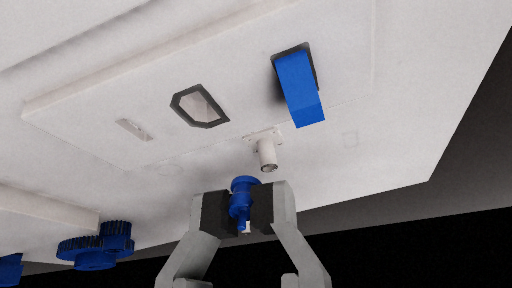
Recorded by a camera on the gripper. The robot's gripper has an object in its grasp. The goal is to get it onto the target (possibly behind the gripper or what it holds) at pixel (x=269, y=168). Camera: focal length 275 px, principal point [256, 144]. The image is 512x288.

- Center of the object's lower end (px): [247, 184]
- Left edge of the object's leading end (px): [231, 184]
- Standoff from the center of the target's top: 6.5 mm
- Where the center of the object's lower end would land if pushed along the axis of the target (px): [245, 171]
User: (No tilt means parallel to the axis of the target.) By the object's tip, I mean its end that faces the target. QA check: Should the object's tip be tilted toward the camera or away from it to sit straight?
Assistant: The tip should be tilted 15° toward the camera.
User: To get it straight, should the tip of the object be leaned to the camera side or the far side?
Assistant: Lean it 15° to the camera side.
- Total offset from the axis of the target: 11.5 mm
